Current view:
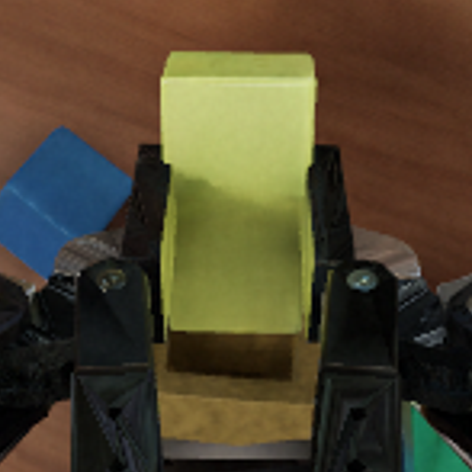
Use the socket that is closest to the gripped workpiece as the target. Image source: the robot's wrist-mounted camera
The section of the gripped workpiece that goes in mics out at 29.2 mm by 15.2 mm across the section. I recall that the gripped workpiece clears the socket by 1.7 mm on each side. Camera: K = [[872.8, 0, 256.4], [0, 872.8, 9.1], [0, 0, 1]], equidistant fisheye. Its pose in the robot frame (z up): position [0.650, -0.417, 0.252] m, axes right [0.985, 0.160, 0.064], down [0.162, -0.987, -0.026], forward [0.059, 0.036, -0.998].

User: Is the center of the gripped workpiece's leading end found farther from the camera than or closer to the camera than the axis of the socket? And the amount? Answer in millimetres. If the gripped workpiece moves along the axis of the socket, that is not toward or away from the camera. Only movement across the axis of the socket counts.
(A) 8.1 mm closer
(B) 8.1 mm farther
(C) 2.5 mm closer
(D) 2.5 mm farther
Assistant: A

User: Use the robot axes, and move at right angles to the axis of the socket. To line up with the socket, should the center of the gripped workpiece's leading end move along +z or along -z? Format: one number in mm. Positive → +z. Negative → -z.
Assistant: -7.5

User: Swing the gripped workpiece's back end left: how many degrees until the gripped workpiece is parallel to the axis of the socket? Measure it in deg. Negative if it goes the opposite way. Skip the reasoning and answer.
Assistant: -5.8

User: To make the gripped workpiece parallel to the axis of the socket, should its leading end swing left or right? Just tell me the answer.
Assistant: left

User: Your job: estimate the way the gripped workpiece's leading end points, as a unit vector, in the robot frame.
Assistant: [0.15, -0.94, -0.32]

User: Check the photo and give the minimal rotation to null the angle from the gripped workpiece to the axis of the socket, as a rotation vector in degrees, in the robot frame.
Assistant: [1, 2, -5]

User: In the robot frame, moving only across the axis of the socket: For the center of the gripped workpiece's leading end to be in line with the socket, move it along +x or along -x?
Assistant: +x

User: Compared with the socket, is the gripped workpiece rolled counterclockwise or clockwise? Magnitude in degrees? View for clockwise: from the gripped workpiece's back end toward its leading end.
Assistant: clockwise, 1.0 degrees

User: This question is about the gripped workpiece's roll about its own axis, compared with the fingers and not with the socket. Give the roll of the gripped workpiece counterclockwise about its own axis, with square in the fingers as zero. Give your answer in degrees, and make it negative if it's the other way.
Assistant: -0.4
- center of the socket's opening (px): [234, 352]
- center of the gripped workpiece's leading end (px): [236, 314]
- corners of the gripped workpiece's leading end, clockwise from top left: [174, 293], [300, 295], [303, 335], [169, 333]
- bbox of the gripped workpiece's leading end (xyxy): [169, 293, 303, 335]
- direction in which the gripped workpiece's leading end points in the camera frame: [-0.02, 0.96, 0.29]
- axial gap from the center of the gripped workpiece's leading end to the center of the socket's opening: 18.2 mm
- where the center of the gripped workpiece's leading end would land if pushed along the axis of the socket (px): [228, 373]
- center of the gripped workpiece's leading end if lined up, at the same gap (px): [242, 294]
